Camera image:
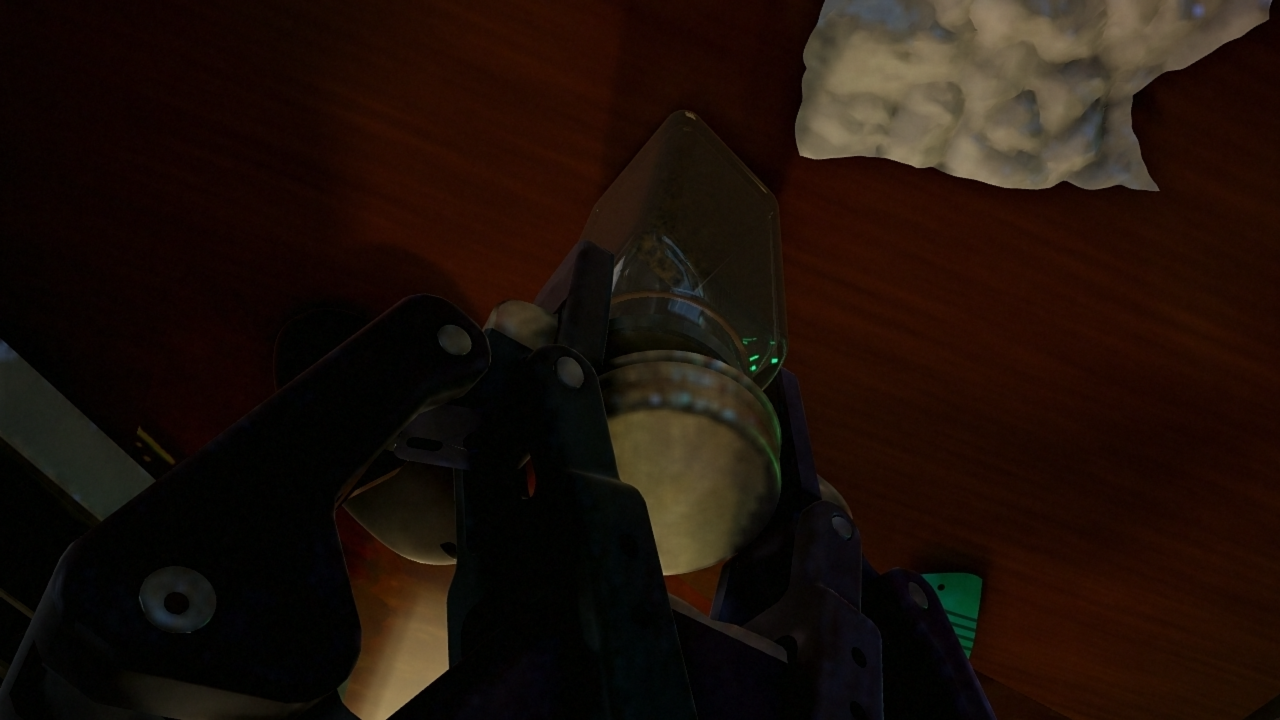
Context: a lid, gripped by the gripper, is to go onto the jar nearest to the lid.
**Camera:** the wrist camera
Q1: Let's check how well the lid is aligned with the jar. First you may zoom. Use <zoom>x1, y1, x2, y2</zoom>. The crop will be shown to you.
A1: <zoom>450, 180, 850, 580</zoom>
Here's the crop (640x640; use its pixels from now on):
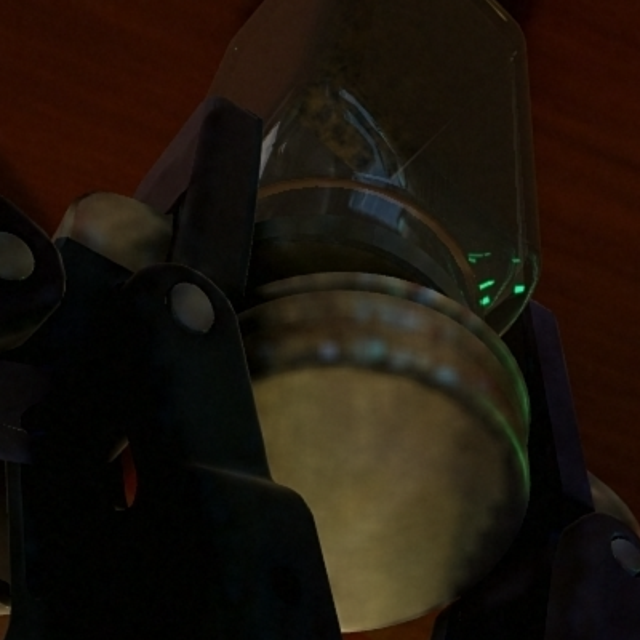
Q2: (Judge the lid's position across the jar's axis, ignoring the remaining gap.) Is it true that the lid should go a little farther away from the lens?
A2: No
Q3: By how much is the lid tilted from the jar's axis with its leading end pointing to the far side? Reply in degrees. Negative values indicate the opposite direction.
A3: -5
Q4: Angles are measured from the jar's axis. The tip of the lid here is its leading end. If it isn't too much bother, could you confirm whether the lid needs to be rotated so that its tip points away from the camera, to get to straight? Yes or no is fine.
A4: Yes
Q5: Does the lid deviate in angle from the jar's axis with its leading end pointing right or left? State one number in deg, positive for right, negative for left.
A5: -4
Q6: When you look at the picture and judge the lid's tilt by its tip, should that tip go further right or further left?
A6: The tip should go further right.
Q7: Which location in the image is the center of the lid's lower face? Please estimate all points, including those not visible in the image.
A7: (336, 431)
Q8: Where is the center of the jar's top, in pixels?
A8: (308, 392)
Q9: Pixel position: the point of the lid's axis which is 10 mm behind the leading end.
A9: (337, 496)
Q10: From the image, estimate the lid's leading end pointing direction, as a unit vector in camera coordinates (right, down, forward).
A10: [0.02, -0.63, 0.78]
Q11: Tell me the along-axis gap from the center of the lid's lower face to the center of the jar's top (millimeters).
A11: 4.9
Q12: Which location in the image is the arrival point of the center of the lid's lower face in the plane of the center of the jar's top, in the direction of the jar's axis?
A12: (339, 404)
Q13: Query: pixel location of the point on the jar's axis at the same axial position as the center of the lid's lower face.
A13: (305, 419)
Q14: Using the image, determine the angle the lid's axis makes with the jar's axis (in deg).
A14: 6
